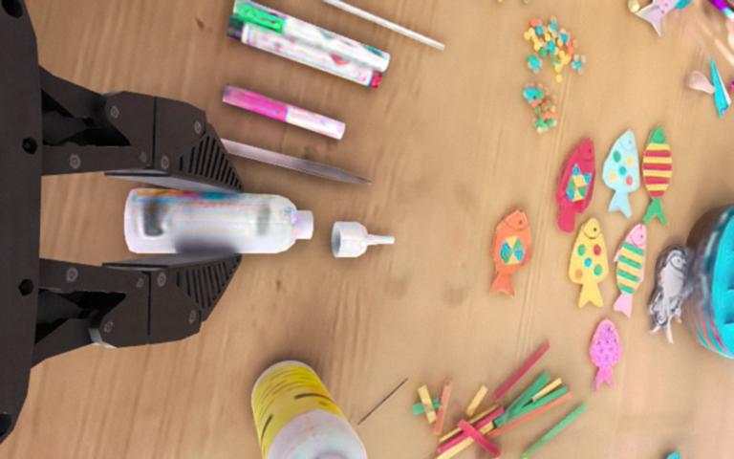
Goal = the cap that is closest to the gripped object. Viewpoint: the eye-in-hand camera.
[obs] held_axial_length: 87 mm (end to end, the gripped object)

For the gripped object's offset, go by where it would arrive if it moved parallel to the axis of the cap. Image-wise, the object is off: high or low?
High
